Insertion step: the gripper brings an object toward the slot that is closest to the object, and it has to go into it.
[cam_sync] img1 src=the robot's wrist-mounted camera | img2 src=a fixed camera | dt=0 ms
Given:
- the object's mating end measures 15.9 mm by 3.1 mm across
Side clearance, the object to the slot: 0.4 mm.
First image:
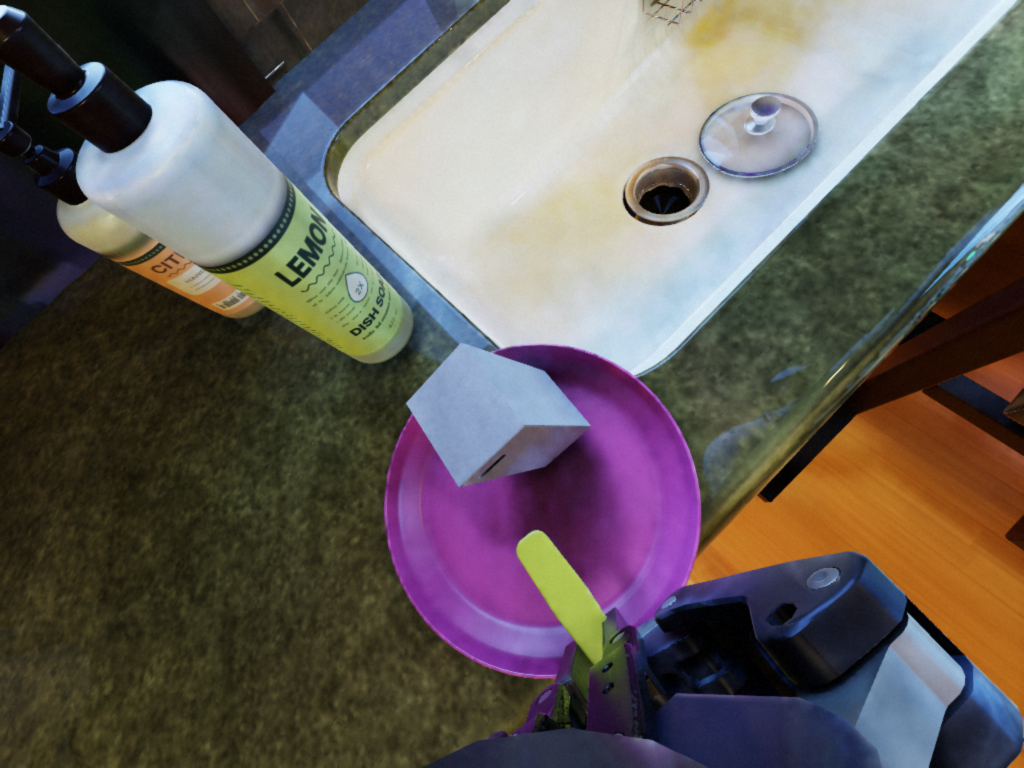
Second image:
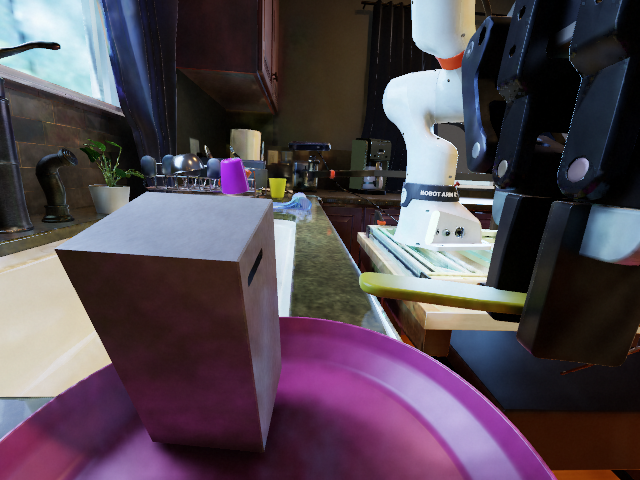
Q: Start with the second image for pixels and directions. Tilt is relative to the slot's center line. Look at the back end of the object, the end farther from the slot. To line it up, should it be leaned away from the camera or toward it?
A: Toward it

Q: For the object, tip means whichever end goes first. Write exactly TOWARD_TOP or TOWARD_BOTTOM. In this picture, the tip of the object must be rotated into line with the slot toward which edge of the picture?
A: TOWARD_BOTTOM

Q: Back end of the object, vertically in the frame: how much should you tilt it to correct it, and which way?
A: 3°, up

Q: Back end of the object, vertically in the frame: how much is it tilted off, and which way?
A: 3°, down

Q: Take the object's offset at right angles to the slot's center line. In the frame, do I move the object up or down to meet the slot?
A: up

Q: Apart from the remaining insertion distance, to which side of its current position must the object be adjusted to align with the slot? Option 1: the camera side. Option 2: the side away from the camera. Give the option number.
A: 2

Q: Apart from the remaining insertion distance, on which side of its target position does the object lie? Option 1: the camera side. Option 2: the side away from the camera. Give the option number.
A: 1

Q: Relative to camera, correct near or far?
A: Far
